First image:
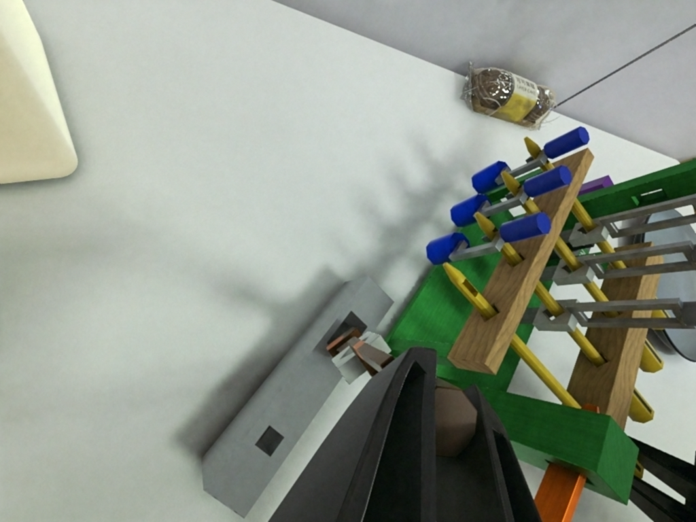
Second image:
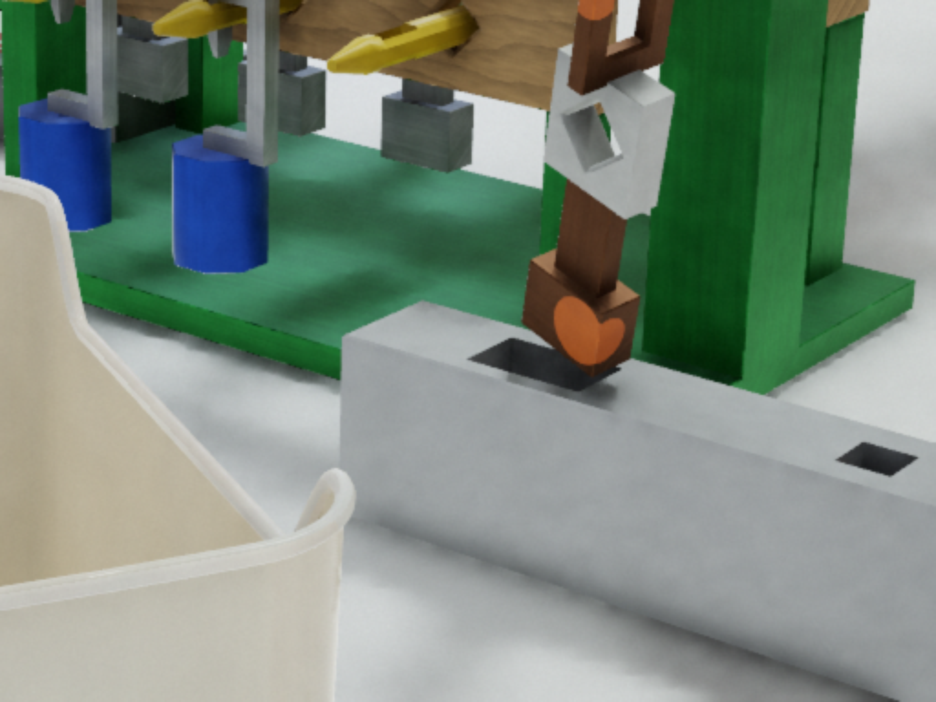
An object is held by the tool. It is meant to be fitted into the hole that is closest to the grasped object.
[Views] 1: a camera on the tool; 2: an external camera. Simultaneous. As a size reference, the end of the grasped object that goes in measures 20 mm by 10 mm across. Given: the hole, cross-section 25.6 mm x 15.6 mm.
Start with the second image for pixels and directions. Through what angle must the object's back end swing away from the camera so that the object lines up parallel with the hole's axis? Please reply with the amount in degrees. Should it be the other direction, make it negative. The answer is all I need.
17

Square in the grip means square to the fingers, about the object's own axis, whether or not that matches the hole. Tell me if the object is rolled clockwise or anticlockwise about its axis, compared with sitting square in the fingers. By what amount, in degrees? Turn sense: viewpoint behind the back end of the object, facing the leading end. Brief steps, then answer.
Across its leading end, its midline runs from (539, 314) to (611, 369)
Square in the fingers, that would run from (531, 319) to (619, 364)
So it's rolled about 13° clockwise
Answer: Clockwise, 13°

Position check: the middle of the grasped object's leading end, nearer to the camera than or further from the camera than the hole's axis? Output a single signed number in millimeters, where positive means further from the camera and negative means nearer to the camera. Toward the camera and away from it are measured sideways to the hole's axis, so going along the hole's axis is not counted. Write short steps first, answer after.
The second image: leading end at (575, 341), hole at (544, 363)
The first image: leading end at (344, 343), hole at (347, 334)
Let g be the gap along the axis, d the offset away from the second image's camera, and s the offset to the right in the second image
s ≈ 5.6 mm
In the second image it looks 4.5 mm out along the axis: 0.93 g + 0.36 d = 4.5
In the first image it looks -1.7 mm out along the axis: 0.44 g + 0.9 d - 0.04 s = -1.7
Solving: g = 6.8 mm, d = -4.9 mm
Answer: -4.9

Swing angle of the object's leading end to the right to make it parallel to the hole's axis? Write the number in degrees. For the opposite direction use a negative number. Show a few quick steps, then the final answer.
Leading end at (575, 341)
50 mm back along its center line: (609, 118)
If it were straight, that would be at (589, 83)
The difference has a component of 21.2 px to the right
At about 5.61 px/mm, that's 21.2 / 5.61 = 3.8 mm
Its back end leans asin(3.8 / 50) = 4° that way, so its leading end points to the left
Answer: 4

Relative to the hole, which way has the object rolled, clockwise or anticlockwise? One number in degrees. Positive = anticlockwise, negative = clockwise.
-13

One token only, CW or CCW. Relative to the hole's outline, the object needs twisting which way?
CCW

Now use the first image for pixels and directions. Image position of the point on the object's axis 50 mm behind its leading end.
(360, 356)

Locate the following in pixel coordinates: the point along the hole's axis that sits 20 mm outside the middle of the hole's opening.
(363, 335)

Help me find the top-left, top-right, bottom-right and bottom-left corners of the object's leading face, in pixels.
(325, 347), (352, 326), (362, 340), (335, 361)

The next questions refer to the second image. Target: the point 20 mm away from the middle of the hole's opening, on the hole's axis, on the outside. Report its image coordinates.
(549, 264)

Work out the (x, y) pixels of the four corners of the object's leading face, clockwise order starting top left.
(520, 323), (559, 305), (630, 360), (591, 378)

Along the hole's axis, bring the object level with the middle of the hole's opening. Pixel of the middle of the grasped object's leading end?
(573, 375)

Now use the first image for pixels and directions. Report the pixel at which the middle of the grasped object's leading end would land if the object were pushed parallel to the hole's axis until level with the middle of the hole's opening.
(339, 342)

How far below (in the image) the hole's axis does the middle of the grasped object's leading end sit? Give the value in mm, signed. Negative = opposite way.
5.6

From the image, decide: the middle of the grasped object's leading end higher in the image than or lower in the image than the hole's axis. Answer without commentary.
Lower
